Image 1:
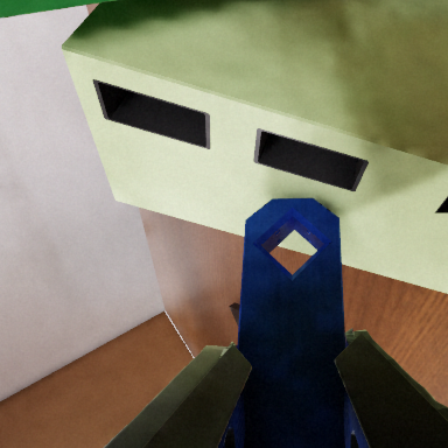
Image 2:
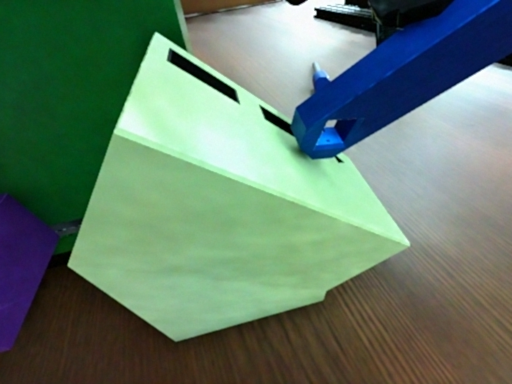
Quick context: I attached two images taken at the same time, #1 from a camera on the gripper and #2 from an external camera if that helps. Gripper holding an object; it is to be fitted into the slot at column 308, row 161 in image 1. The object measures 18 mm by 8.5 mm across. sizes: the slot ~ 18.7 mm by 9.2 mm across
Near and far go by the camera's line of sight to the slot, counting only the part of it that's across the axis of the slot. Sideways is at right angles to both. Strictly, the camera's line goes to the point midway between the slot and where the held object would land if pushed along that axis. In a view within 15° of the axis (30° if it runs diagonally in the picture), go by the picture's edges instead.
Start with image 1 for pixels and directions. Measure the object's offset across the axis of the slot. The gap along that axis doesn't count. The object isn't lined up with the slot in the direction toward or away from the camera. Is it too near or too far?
Too far

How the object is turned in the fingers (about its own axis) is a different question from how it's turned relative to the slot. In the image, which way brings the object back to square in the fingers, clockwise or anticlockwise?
clockwise

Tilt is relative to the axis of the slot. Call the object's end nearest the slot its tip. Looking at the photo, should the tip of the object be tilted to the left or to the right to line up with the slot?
To the right.

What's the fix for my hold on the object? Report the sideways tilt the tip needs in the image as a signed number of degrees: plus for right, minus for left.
14°

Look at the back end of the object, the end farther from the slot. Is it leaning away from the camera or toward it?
Away

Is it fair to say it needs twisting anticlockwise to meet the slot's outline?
No
